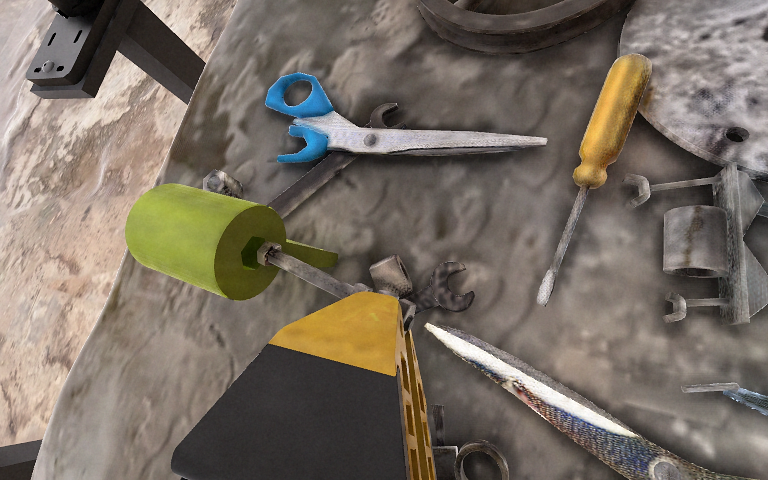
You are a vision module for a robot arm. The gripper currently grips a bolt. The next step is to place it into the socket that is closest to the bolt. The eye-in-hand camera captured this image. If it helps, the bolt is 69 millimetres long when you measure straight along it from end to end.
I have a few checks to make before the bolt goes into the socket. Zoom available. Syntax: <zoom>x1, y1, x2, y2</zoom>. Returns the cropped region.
<zoom>210, 180, 350, 320</zoom>
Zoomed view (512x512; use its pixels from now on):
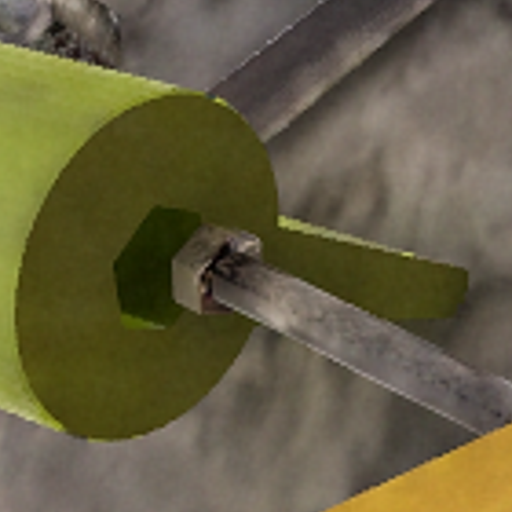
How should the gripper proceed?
Tilt the bolt's rear end 8° up in the image, pivoting on its leading end. Shift the bolt 2.0 mm down in the image and 3.3 mm closer to the camera. Then push it straight in.
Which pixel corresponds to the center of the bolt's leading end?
(205, 263)
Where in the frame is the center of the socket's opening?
(162, 268)
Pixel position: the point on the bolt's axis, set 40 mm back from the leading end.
(490, 405)
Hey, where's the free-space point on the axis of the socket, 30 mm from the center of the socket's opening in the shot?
(382, 338)
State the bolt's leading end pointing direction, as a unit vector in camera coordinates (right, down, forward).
[-0.86, -0.35, 0.38]
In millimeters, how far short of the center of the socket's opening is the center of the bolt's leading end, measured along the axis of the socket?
2.7 mm
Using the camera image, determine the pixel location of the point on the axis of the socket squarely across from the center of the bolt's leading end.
(180, 274)
